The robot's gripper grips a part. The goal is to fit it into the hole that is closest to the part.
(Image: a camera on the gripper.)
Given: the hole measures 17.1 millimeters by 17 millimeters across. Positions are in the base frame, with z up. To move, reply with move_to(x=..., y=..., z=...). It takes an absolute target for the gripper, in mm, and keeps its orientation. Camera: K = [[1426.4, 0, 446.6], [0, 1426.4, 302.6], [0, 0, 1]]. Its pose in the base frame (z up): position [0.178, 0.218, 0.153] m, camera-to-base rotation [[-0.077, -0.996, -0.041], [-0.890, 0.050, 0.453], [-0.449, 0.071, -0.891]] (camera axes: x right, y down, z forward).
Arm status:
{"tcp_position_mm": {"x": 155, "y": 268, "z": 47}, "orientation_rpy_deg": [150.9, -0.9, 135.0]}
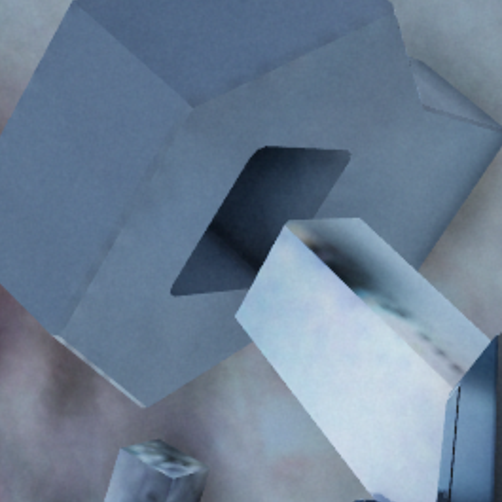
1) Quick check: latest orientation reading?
[150.9, -0.9, 135.0]
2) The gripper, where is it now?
{"x": 155, "y": 268, "z": 47}
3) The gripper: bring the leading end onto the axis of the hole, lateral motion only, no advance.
move_to(x=155, y=268, z=44)
